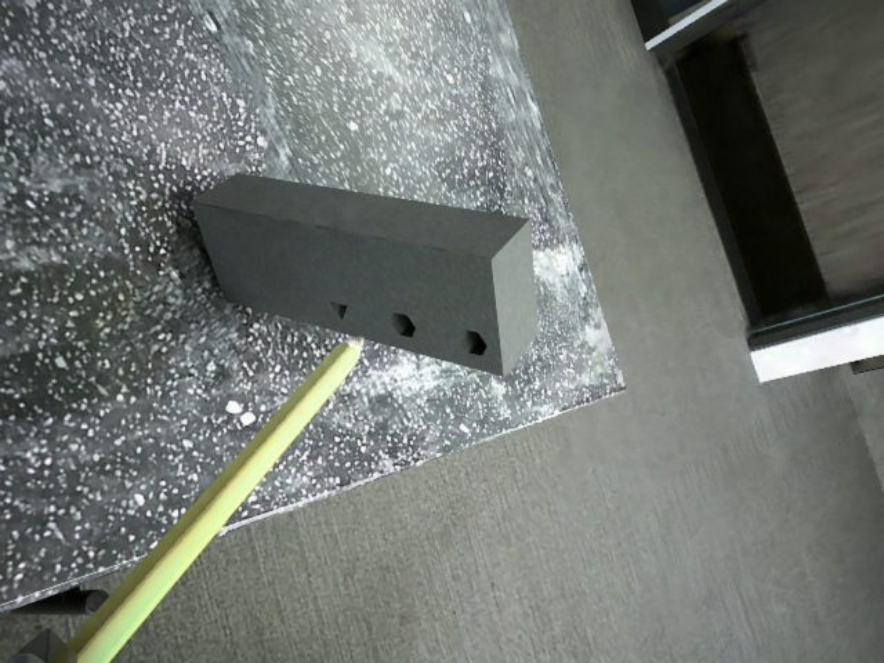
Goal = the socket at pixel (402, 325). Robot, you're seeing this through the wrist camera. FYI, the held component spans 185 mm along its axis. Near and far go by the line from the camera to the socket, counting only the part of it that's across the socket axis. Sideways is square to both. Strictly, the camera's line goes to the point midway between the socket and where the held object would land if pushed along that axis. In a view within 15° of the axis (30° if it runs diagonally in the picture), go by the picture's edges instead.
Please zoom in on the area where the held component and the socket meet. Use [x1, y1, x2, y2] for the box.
[270, 230, 480, 440]
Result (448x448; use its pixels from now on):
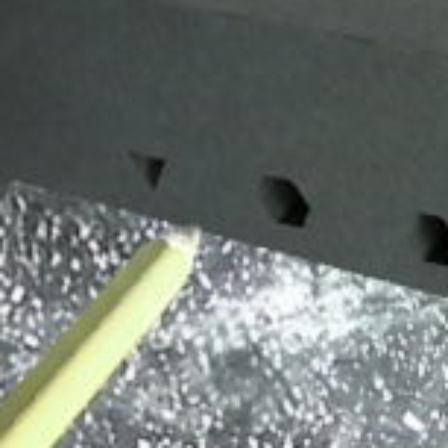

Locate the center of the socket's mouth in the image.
(283, 201)

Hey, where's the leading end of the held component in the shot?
(194, 228)

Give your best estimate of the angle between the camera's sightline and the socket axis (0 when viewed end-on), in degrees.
51°

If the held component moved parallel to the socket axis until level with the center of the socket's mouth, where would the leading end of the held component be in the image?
(277, 148)

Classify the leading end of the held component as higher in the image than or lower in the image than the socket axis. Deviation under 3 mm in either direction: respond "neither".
Higher

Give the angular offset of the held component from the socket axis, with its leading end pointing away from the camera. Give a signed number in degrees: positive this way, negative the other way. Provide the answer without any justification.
15

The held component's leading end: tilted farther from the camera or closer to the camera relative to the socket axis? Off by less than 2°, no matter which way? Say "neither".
Farther

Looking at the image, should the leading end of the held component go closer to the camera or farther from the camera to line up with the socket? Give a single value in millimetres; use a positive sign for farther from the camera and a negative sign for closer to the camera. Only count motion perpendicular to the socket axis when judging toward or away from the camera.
8.1

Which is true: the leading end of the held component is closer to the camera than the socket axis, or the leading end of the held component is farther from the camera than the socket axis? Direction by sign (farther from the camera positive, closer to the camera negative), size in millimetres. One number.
-8.1
